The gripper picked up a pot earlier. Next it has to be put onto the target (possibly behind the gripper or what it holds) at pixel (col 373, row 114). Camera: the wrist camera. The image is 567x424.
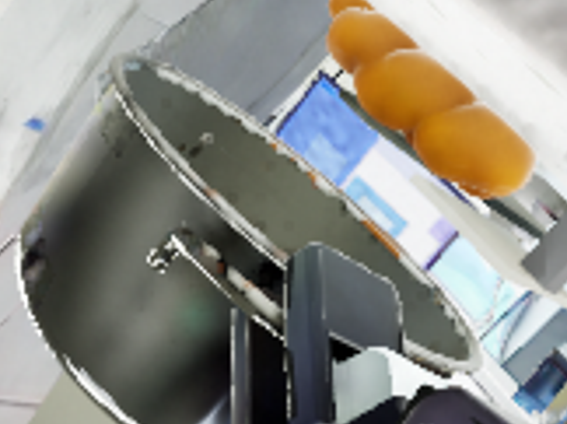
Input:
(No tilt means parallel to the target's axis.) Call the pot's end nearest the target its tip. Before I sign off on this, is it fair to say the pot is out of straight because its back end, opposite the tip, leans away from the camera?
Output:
No

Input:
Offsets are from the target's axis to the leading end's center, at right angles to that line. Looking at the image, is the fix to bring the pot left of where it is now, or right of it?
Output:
The fix is to bring it left.

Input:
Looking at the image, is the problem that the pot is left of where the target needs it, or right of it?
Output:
It's right of it.
